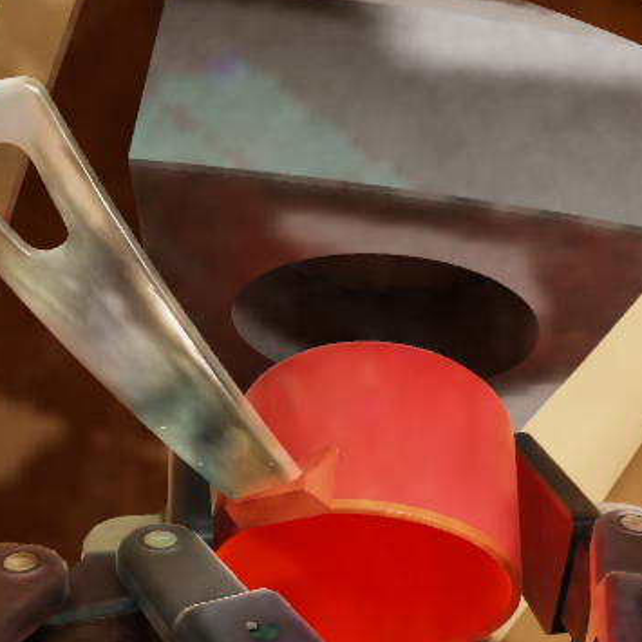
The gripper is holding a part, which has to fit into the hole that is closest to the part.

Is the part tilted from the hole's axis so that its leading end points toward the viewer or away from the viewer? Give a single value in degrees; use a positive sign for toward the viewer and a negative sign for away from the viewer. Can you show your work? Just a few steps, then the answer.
If it were straight, the part would be seen about 71° from end-on
It's seen about 52° from end-on
Its back end leans 71 - 52 = 19° toward the viewer, so its leading end points away from the viewer
Final answer: -19

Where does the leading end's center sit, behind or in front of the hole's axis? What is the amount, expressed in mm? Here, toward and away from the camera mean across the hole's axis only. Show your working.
Leading end at (375, 424), hole at (385, 331)
Gap along the axis ≈ 11.3 mm
Pushed straight in, it lands at (379, 368)
Its miss has a component of 37.4 px away from the viewer
Scale that way ≈ 2.24 px/mm
Offset = 37.4 / 2.24 = 16.7 mm
Final answer: 16.7 mm behind
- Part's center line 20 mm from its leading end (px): (367, 516)
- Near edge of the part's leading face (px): (381, 335)
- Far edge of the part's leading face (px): (369, 496)
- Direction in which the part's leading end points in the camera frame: [0.17, -0.77, 0.61]
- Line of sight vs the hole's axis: 65°
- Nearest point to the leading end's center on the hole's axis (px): (380, 392)
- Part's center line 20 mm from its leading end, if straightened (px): (366, 529)
